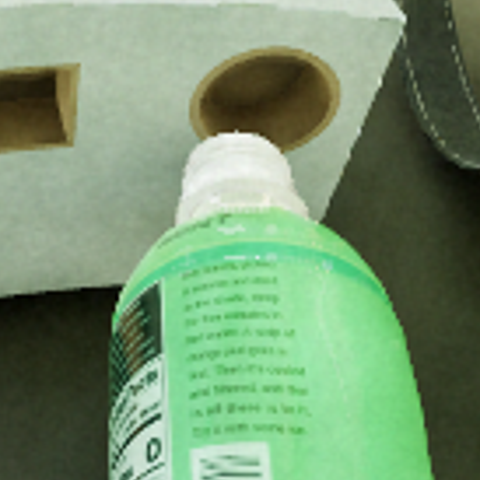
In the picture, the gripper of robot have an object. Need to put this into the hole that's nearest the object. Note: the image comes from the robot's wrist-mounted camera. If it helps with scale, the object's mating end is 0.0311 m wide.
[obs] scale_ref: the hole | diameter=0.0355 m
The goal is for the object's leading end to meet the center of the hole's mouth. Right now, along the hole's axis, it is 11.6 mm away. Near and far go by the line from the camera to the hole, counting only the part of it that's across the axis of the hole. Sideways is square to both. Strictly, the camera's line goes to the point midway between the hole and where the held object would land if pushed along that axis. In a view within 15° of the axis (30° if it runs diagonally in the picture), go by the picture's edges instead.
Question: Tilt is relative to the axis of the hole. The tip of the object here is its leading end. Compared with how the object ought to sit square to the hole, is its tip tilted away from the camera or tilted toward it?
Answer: Away from the camera
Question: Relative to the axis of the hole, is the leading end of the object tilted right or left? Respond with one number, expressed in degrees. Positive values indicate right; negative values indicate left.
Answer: +9
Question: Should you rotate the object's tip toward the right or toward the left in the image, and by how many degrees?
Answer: Toward the left, 9°
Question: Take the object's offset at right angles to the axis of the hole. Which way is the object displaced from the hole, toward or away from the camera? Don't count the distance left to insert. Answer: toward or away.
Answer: away
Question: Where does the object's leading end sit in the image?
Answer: (235, 166)
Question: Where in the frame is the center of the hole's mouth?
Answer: (266, 105)
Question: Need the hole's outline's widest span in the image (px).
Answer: 134 px
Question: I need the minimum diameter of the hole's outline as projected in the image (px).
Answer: 94 px
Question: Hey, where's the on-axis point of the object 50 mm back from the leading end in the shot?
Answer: (249, 303)
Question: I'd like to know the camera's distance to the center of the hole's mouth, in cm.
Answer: 24.6 cm
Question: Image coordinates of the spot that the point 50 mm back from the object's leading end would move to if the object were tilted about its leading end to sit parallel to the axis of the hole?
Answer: (286, 308)
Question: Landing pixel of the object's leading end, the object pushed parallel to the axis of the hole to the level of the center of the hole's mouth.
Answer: (225, 139)
